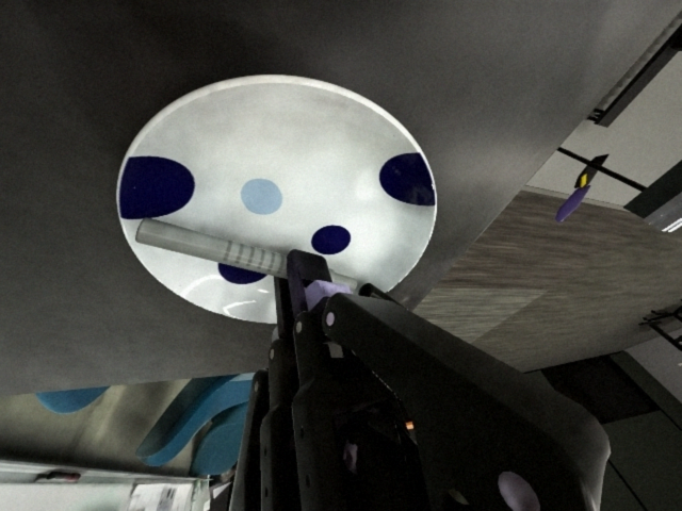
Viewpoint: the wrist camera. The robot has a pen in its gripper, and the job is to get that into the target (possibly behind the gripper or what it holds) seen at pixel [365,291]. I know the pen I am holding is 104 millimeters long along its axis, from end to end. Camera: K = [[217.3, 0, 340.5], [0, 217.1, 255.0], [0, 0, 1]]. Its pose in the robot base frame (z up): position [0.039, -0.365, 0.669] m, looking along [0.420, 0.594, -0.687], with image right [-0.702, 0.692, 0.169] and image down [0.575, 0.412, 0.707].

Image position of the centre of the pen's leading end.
(352, 284)

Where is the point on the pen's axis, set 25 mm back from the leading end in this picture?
(319, 275)

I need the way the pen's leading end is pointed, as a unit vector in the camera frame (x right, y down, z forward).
[0.79, 0.27, 0.55]

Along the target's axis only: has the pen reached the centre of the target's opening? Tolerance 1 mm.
No

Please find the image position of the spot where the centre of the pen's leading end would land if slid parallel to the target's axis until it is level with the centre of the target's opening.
(359, 289)

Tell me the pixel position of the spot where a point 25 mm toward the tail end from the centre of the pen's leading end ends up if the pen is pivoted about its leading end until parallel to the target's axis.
(323, 264)

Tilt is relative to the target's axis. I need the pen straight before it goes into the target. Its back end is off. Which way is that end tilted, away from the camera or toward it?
Toward the camera.

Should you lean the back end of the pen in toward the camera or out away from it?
away

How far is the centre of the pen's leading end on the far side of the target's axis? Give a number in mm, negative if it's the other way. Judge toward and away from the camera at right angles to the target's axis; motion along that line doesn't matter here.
6

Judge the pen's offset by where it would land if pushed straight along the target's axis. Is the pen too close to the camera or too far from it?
Too far

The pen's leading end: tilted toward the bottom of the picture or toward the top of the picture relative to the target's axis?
Up

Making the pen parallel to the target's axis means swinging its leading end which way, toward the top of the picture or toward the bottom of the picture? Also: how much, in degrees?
15 degrees down

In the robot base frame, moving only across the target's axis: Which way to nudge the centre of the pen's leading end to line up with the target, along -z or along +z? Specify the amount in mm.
4 mm +z

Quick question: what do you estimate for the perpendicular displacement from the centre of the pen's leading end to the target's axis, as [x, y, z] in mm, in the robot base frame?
[-3.9, -0.7, 4.3]

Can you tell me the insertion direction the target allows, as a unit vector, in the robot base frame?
[0.00, 0.99, 0.16]
